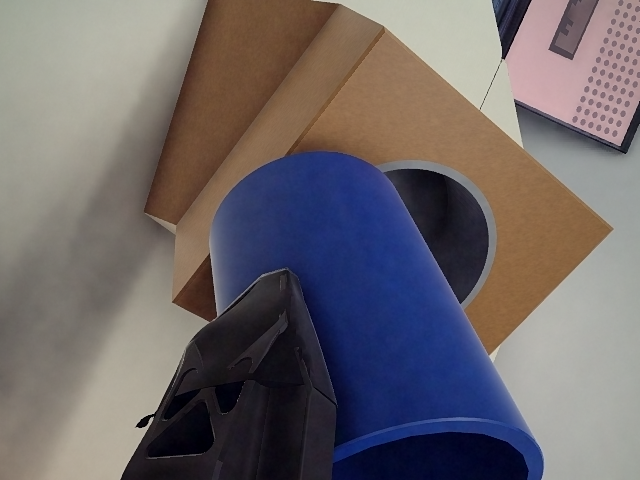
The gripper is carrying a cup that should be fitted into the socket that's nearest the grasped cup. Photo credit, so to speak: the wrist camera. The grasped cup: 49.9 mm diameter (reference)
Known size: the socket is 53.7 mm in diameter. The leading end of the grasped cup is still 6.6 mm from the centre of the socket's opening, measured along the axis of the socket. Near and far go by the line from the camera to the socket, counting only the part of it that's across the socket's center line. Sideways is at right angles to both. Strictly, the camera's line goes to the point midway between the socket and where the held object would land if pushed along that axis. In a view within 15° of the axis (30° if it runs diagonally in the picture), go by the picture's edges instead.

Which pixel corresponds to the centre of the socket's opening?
(398, 259)
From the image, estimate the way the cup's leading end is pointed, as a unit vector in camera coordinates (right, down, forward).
[-0.21, -0.61, 0.76]
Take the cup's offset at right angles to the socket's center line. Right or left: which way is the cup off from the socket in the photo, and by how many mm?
Left, 19 mm
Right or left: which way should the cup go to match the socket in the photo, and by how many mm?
Right, 19 mm
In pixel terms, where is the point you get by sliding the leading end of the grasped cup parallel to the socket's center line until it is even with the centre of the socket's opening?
(304, 226)
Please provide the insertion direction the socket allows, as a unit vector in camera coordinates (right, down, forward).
[-0.18, -0.45, 0.88]
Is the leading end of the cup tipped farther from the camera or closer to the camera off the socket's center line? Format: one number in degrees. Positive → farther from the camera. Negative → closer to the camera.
-11
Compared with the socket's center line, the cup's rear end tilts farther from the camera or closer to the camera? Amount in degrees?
Farther, 11 degrees
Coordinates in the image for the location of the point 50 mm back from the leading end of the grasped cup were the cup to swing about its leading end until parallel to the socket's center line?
(354, 358)
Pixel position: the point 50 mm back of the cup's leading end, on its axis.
(359, 395)
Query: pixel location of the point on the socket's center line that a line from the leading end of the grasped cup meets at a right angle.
(405, 270)
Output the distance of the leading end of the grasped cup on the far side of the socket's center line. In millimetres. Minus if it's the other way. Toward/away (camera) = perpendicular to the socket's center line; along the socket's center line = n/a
-23
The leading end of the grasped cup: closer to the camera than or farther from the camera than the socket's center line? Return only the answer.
Closer
